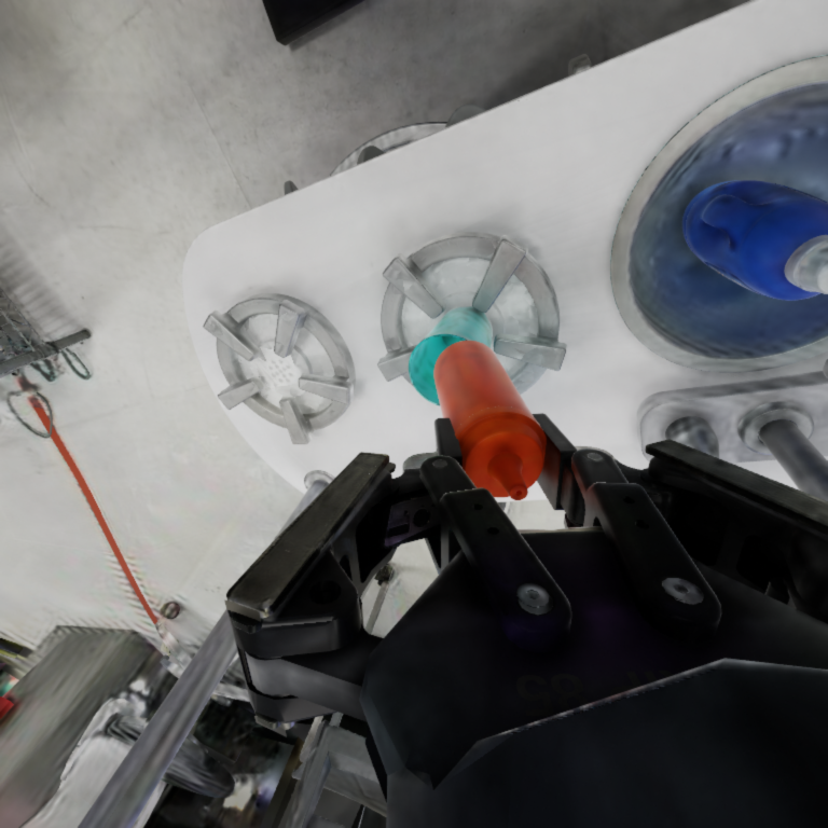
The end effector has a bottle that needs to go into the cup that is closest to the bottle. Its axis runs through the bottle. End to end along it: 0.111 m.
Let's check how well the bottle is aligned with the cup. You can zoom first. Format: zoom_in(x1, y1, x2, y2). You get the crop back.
zoom_in(260, 190, 600, 530)
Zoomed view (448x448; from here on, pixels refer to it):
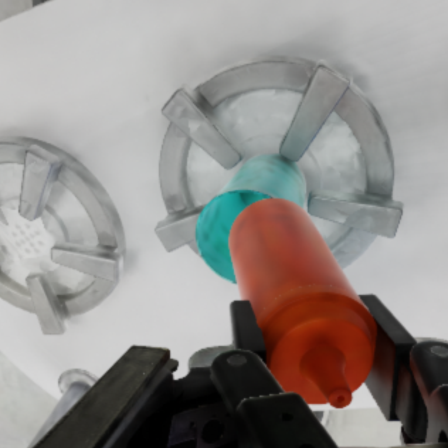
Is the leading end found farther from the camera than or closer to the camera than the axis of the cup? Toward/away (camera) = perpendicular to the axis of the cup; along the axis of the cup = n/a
Closer
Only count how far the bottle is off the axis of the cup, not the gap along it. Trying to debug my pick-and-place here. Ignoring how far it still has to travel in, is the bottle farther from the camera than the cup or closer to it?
Closer
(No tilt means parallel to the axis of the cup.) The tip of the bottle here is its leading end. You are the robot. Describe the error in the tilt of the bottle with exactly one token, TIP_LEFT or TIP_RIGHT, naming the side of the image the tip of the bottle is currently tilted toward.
TIP_LEFT
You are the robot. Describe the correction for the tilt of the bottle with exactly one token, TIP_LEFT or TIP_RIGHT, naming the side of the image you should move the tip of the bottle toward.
TIP_RIGHT
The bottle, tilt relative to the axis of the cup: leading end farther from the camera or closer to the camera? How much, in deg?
13 deg farther
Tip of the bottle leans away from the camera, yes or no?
Yes
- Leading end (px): [271, 239]
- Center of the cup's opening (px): [246, 240]
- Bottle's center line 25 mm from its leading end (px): [280, 261]
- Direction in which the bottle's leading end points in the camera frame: [-0.03, -0.42, 0.91]
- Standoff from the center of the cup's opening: 16 mm
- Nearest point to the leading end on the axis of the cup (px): [239, 257]
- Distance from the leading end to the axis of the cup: 17 mm
